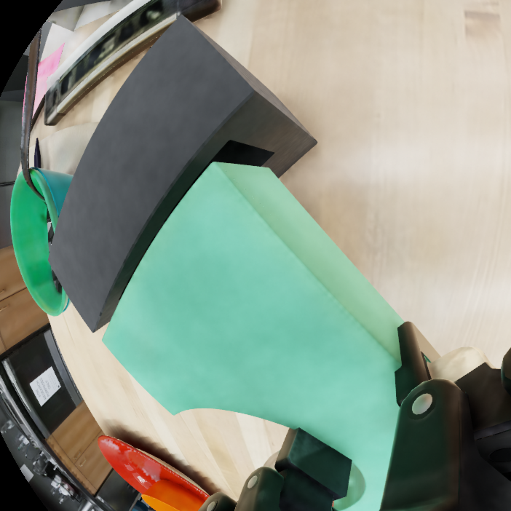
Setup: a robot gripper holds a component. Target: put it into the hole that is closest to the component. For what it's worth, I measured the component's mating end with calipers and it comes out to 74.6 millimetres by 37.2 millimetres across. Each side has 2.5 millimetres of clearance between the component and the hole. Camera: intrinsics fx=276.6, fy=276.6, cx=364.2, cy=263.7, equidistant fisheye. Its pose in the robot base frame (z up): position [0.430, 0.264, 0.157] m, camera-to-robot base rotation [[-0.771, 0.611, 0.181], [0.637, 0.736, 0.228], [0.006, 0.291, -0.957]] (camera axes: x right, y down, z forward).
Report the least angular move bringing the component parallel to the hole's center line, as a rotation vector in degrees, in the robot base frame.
[1, 0, 0]
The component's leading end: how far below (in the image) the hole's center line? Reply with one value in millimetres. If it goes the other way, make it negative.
11.8
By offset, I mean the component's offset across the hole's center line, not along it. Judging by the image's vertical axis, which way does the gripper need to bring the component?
Up
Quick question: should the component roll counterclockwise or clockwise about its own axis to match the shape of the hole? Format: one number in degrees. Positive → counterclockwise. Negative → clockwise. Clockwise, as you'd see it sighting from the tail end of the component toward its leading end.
1
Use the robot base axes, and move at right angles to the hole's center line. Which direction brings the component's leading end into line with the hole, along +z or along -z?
-z
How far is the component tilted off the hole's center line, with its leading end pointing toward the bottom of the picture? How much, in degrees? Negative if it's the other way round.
0
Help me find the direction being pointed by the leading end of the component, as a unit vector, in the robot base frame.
[0.00, -1.00, 0.01]
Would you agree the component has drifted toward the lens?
Yes
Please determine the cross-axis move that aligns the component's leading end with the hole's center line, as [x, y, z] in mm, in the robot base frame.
[2.5, 0.0, -23.7]
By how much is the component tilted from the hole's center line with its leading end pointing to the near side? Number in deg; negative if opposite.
1
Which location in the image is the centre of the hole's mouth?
(189, 223)
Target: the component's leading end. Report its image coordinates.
(171, 253)
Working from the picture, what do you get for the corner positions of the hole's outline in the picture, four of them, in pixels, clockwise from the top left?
(229, 139), (275, 152), (173, 268), (117, 301)
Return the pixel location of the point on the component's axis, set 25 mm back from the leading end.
(223, 313)
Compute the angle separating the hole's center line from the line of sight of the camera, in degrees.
73
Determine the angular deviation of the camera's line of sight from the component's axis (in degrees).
75
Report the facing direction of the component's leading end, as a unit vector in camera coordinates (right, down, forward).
[-0.64, -0.73, -0.24]
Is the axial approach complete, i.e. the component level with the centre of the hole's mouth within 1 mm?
no
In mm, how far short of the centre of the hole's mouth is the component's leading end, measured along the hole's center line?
9.8 mm
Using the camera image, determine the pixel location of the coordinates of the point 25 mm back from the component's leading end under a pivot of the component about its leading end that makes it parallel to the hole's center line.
(222, 314)
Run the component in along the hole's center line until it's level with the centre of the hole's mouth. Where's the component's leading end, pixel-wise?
(153, 230)
